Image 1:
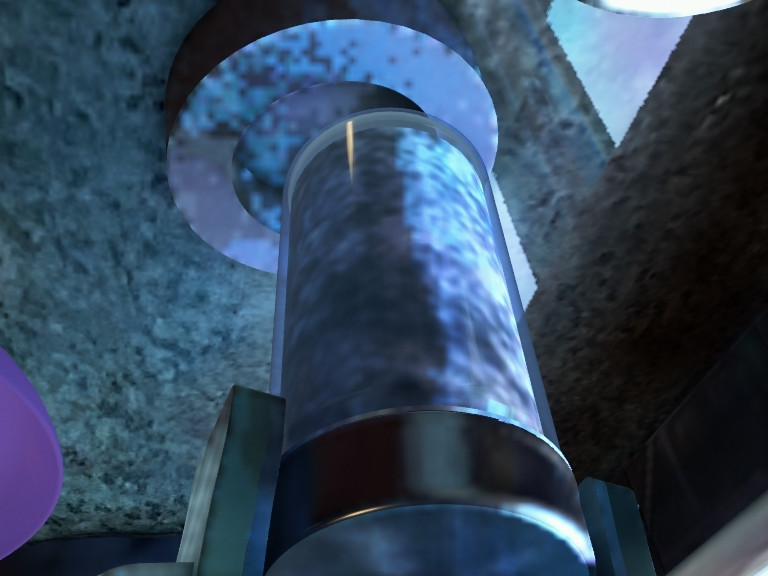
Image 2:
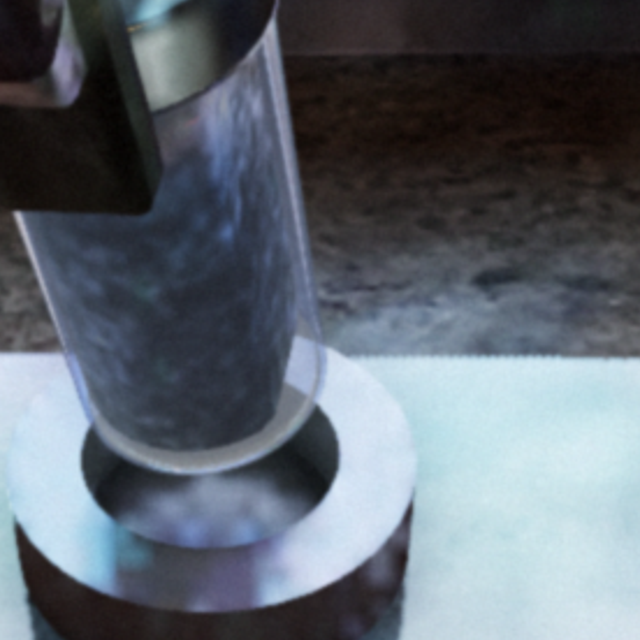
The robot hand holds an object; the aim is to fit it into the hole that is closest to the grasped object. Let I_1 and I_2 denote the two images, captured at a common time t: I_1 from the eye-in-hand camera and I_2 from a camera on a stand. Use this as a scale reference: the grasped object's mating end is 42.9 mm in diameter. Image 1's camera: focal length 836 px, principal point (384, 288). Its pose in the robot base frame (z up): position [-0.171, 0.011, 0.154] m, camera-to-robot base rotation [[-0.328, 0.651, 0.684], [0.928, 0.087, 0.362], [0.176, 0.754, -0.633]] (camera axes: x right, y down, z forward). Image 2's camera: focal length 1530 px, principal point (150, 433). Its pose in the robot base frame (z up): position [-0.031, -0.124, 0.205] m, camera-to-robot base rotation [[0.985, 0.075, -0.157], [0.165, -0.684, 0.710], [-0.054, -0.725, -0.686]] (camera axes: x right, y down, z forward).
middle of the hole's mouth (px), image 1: (337, 169)
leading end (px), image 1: (386, 193)
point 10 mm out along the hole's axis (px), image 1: (344, 201)
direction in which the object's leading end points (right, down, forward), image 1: [-0.05, -0.65, 0.75]
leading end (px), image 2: (205, 382)
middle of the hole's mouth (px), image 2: (209, 451)
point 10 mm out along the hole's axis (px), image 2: (207, 409)
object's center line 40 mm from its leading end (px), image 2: (163, 218)
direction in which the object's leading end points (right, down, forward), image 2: [0.19, 0.60, 0.78]
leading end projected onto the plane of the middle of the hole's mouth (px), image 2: (206, 415)
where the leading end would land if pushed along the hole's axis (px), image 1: (379, 168)
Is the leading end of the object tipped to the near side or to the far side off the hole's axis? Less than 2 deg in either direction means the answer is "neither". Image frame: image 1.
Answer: far side
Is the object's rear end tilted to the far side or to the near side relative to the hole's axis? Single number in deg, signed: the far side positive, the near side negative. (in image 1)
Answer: -10
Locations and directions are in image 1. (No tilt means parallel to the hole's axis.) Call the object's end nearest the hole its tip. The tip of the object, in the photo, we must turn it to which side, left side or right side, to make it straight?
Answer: left
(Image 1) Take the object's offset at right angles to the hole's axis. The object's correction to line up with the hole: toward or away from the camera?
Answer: Toward
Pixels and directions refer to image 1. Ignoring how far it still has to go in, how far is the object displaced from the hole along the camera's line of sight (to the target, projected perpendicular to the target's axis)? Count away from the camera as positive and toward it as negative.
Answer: +2.7 mm
